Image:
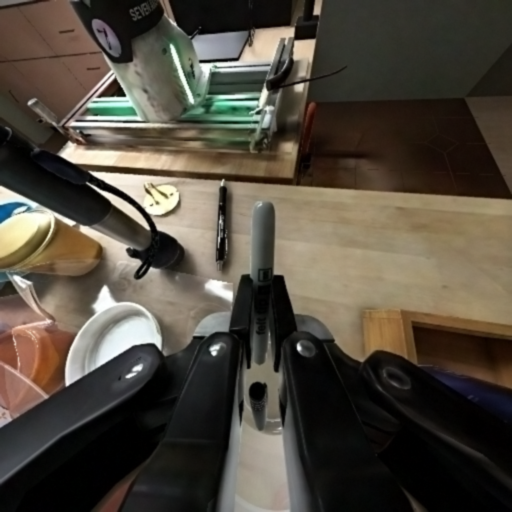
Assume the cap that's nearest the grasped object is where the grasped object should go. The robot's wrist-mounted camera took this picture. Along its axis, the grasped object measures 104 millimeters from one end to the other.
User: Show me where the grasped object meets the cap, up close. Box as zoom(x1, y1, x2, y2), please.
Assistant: zoom(200, 320, 300, 420)
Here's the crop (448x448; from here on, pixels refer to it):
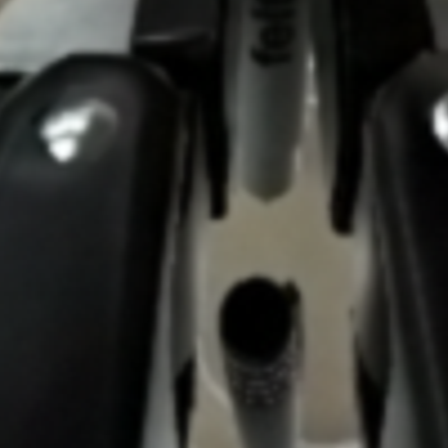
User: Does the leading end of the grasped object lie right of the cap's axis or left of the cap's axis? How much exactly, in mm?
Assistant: Right, 3 mm
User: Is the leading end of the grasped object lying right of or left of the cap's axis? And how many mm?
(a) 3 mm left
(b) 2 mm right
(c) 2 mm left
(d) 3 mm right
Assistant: d
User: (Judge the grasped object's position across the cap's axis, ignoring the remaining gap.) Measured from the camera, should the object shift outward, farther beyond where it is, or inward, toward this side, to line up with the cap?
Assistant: Inward
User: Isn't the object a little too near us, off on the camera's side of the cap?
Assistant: No
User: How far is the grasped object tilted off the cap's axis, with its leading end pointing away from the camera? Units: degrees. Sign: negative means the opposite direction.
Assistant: 0
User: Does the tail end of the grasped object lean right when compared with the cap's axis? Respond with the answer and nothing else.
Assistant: Yes
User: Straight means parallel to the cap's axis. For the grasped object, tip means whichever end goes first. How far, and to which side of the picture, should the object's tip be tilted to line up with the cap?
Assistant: 4° to the right
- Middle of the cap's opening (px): [255, 317]
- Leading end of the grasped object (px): [265, 199]
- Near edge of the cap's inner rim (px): [259, 358]
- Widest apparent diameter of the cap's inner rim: 80 px
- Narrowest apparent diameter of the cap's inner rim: 66 px
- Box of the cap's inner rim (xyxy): [222, 279, 289, 358]
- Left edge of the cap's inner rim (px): [222, 322]
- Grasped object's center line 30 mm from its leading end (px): [270, 52]
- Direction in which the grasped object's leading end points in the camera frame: [-0.01, 0.92, 0.38]
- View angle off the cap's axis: 26 degrees
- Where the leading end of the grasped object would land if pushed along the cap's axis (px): [275, 303]
